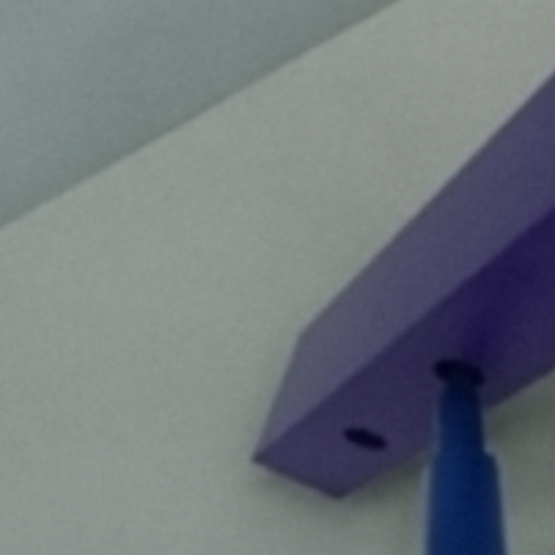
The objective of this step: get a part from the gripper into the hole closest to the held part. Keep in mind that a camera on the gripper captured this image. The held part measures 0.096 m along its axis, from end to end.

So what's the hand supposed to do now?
Swing the part's tail end 10° left and 28° away from the camera, pivoting on its leading end. Shift the part 1.5 mm toward the camera. Then push it straight in.

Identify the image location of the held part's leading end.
[458, 381]

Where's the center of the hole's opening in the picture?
[459, 373]

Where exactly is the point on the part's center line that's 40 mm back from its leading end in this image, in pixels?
[465, 519]

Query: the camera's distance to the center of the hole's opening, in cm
20.0 cm

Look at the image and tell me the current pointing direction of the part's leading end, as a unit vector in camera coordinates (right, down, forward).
[-0.02, -0.52, 0.85]

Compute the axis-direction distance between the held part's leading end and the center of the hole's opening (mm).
0.9 mm

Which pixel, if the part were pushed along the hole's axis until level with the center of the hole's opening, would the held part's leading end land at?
[459, 377]
